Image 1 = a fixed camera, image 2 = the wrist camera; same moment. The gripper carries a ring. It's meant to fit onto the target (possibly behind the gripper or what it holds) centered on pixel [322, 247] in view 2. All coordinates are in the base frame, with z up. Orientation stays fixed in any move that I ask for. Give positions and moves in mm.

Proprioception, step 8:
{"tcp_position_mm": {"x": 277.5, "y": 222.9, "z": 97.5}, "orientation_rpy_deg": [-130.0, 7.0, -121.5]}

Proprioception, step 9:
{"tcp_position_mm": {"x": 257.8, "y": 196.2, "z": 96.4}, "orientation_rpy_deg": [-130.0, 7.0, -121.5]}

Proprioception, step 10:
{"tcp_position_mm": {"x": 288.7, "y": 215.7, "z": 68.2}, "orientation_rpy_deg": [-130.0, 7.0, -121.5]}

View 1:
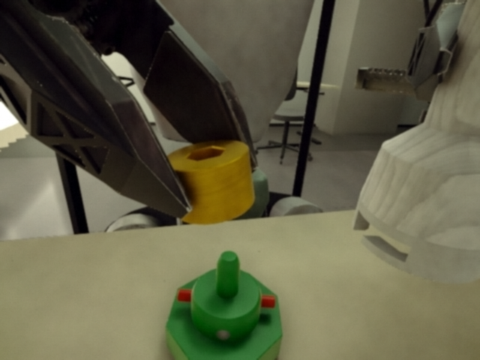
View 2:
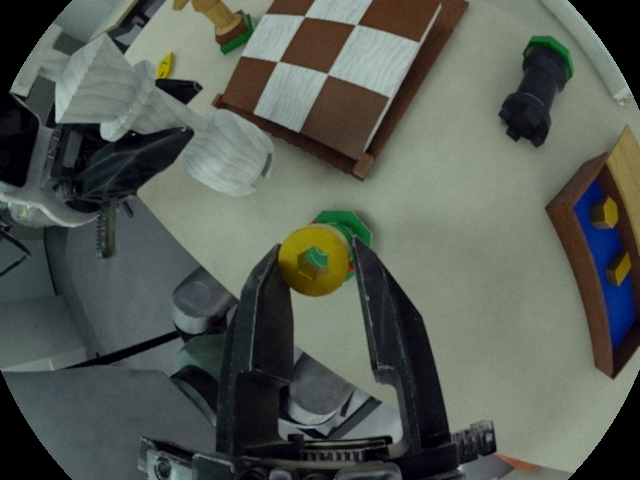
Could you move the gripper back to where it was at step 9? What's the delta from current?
{"x": -30.9, "y": -19.5, "z": 28.2}

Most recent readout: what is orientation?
[-130.0, 7.0, -121.5]
